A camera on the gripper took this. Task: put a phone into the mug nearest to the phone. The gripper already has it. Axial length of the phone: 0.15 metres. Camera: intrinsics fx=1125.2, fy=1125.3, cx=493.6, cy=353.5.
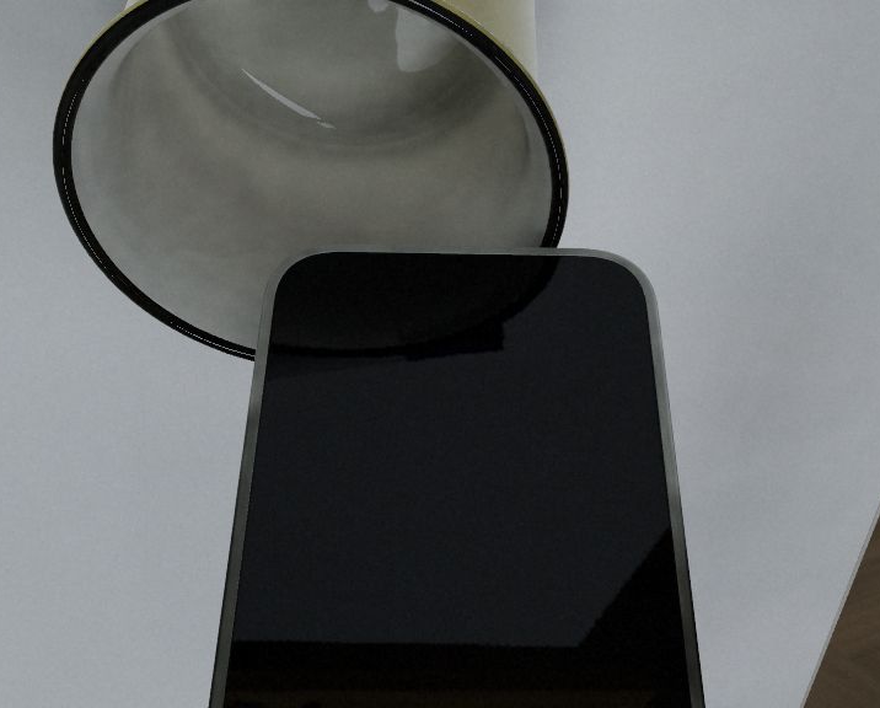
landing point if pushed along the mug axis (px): (461, 252)

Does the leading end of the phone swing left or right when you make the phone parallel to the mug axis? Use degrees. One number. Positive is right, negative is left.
+1

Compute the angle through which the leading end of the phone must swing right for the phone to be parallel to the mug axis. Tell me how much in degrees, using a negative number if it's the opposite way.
+1
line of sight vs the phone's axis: 50°

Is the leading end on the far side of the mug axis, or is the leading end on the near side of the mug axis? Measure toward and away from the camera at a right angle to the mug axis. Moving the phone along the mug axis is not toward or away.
far side

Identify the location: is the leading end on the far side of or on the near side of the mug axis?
far side
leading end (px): (461, 257)
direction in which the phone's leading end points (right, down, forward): [-0.01, -0.82, 0.57]
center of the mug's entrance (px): (314, 204)

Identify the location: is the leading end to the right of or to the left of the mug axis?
right

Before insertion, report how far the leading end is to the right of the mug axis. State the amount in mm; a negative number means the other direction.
+29.0
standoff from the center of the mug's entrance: 1.6 mm
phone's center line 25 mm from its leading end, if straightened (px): (461, 350)
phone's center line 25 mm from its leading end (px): (461, 362)
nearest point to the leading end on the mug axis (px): (313, 209)

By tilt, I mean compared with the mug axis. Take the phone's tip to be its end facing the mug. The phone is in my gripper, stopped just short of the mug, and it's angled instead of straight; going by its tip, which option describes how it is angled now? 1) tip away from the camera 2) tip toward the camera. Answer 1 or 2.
2

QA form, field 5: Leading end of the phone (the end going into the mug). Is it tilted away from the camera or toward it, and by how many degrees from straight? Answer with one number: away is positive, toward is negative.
-8°
